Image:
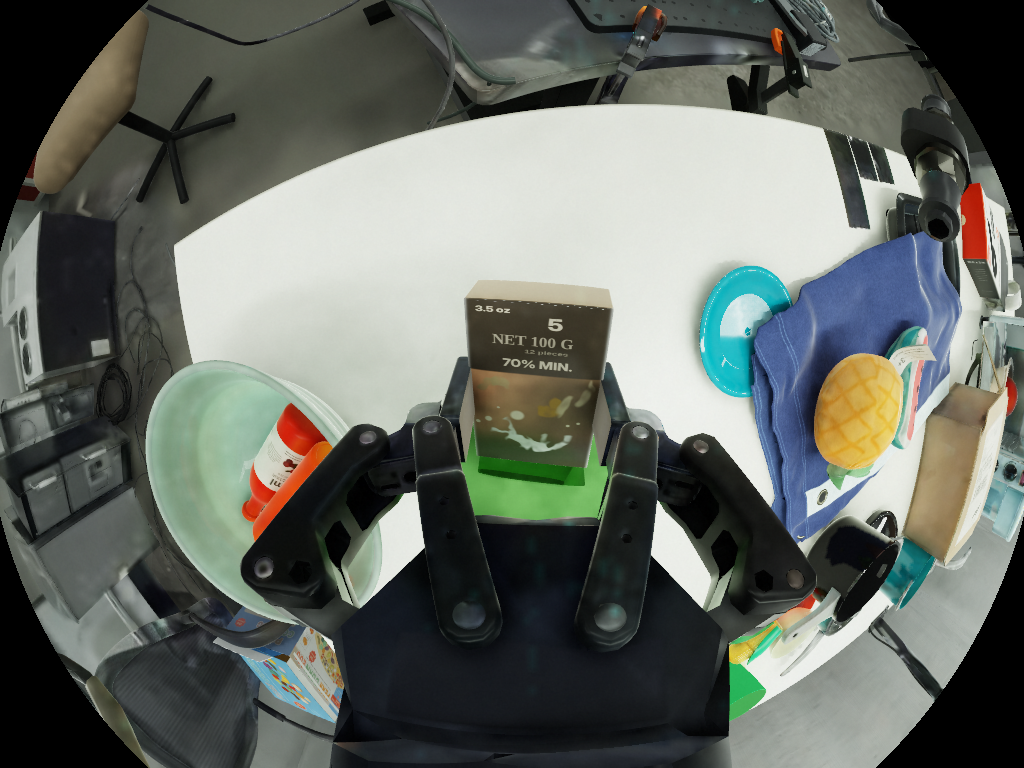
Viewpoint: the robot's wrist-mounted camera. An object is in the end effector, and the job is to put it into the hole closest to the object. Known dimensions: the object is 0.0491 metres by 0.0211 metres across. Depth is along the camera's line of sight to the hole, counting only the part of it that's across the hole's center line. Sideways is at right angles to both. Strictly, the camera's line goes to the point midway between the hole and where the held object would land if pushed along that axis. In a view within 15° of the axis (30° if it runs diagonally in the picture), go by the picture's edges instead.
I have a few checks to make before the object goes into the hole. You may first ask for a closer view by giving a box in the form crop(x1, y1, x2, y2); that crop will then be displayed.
crop(410, 220, 700, 510)
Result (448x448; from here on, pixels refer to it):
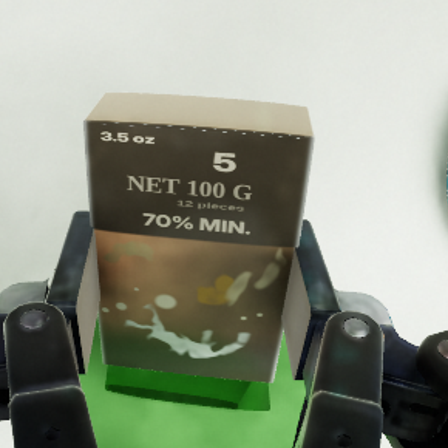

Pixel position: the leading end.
[191, 350]

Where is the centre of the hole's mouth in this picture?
[190, 372]

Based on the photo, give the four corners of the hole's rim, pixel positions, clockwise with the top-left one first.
[111, 331], [265, 353], [270, 413], [104, 392]

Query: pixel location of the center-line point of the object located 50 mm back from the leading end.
[198, 203]

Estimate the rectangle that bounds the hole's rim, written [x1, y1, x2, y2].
[104, 331, 270, 413]

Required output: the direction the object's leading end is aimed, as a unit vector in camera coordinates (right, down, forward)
[0.00, 0.82, 0.58]

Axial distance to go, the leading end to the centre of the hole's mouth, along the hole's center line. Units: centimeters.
0.89 cm

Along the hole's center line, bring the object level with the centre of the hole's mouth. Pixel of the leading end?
[184, 367]

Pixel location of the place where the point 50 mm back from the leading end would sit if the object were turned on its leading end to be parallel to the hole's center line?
[240, 226]

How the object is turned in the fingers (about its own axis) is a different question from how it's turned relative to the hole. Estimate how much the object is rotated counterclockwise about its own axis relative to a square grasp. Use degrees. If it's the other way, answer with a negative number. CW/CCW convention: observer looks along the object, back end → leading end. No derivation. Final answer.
-7

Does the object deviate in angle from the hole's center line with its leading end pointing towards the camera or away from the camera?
Towards

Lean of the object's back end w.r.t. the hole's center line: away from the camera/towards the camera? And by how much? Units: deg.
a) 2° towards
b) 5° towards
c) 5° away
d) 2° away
c

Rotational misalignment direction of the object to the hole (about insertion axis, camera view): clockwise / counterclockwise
clockwise

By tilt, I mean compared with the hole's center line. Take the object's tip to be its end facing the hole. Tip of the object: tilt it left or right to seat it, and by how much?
Left by 13°

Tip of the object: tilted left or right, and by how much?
Right by 13°

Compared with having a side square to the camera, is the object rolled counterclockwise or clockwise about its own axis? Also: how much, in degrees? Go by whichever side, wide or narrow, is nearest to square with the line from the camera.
Clockwise, 5°

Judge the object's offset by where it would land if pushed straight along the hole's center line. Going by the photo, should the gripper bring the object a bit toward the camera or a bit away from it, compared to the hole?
A bit toward the camera, 1.1 mm.
